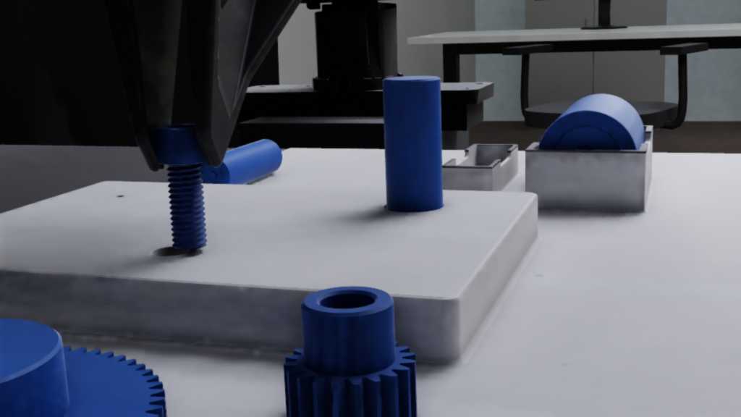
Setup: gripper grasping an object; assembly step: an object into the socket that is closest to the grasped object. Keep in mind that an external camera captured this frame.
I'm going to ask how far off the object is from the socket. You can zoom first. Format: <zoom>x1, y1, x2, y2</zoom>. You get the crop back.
<zoom>100, 120, 280, 300</zoom>
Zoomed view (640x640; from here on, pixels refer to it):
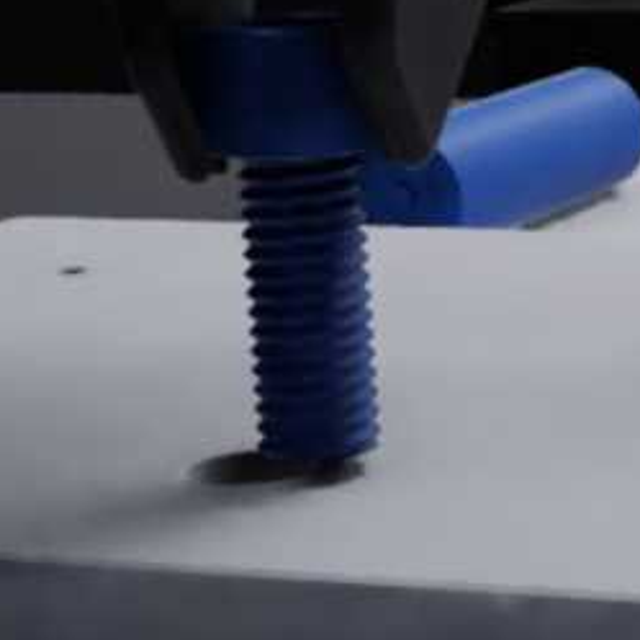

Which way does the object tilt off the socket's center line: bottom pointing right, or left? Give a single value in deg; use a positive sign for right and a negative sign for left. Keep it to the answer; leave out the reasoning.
-1

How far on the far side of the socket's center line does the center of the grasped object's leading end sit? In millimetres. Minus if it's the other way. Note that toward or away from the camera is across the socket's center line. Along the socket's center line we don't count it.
-2.9

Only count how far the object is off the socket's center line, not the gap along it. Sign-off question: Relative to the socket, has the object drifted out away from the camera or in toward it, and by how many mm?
In toward the camera, 2.9 mm
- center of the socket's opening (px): (251, 465)
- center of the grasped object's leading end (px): (319, 448)
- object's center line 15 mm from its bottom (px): (304, 224)
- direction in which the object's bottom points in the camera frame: [0.03, 0.98, 0.20]
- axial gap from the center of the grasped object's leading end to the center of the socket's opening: 1.5 mm
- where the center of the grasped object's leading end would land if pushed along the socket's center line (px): (321, 470)
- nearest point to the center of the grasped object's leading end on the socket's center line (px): (250, 443)
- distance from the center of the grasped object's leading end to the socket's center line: 5.4 mm
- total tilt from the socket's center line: 1°
